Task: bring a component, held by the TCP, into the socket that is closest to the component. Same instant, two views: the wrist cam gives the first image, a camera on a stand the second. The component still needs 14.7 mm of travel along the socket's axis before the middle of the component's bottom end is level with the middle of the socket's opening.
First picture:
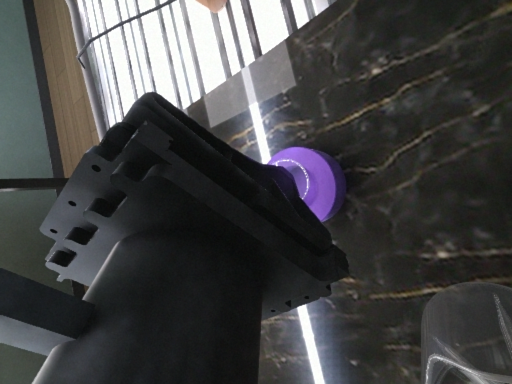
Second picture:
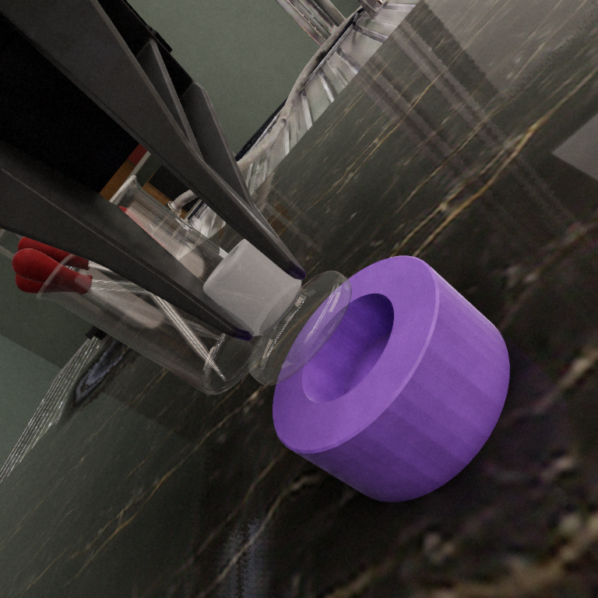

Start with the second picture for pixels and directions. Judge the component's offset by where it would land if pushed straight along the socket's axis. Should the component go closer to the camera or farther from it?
Farther
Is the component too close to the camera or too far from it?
Too close
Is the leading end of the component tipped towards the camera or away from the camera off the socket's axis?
Towards
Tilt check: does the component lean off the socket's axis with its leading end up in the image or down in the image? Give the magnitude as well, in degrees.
4° down
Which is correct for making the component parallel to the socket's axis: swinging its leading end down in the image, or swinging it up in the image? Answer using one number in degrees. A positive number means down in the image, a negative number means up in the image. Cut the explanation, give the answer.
-4
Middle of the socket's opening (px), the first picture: (294, 188)
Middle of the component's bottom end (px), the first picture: (286, 182)
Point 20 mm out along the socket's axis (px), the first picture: (283, 189)
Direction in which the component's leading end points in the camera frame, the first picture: [0.51, -0.19, 0.84]
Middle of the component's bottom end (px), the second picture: (306, 332)
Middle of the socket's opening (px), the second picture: (345, 345)
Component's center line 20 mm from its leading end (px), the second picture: (253, 287)
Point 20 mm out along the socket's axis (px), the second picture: (296, 308)
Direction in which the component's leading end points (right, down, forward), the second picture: [0.73, 0.63, 0.25]
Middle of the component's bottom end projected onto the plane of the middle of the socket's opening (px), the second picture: (343, 359)
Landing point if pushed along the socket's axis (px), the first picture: (294, 181)
